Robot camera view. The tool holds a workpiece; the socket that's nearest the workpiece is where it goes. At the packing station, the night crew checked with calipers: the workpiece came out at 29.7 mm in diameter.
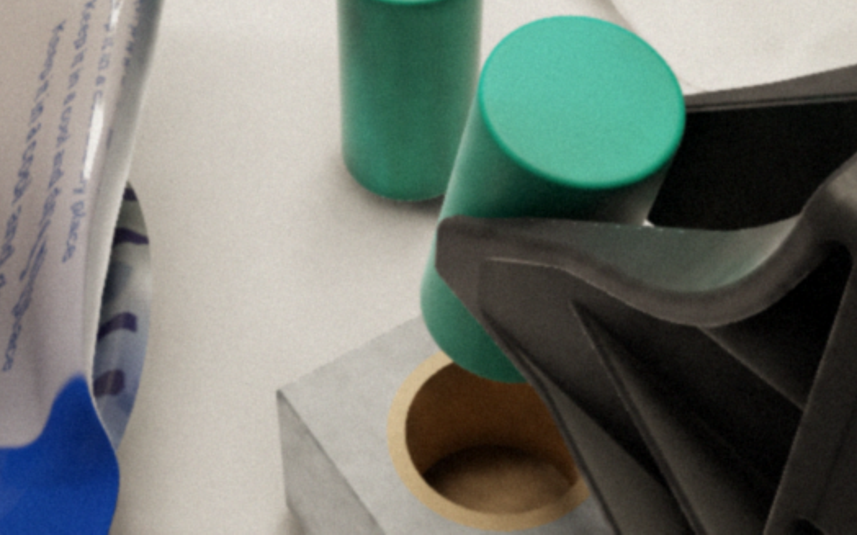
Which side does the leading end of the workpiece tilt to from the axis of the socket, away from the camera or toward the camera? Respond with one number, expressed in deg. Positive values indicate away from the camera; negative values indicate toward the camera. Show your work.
Leading end at (507, 304)
50 mm back along its center line: (568, 137)
If it were straight, that would be at (521, 100)
The difference has a component of 29.8 px toward the camera
At about 5.19 px/mm, that's 29.8 / 5.19 = 5.7 mm
Its rear end leans asin(5.7 / 50) = 7° that way, so its leading end points away from the camera
Answer: 7
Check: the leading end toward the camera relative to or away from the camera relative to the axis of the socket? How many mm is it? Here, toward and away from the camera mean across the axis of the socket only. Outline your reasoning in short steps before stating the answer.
Leading end at (507, 304), socket at (499, 431)
Gap along the axis ≈ 27.2 mm
Pushed straight in, it lands at (501, 396)
Its miss has a component of 34.6 px away from the camera
Scale that way ≈ 4.84 px/mm
Offset = 34.6 / 4.84 = 7.1 mm
Answer: away, 7.1 mm
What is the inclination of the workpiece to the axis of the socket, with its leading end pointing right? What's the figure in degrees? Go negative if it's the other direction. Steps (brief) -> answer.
Leading end at (507, 304)
50 mm back along its center line: (568, 137)
If it were straight, that would be at (521, 100)
The difference has a component of 49.2 px right
At about 6.95 px/mm, that's 49.2 / 6.95 = 7.1 mm
Its rear end leans asin(7.1 / 50) = 8° that way, so its leading end points left
Answer: -8
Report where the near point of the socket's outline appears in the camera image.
(494, 514)
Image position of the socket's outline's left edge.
(404, 423)
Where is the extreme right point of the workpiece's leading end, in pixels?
(596, 317)
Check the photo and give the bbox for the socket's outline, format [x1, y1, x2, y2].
[404, 352, 594, 514]
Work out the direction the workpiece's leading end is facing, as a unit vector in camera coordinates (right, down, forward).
[-0.11, 0.52, 0.85]
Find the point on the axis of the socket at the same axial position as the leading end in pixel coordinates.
(506, 339)
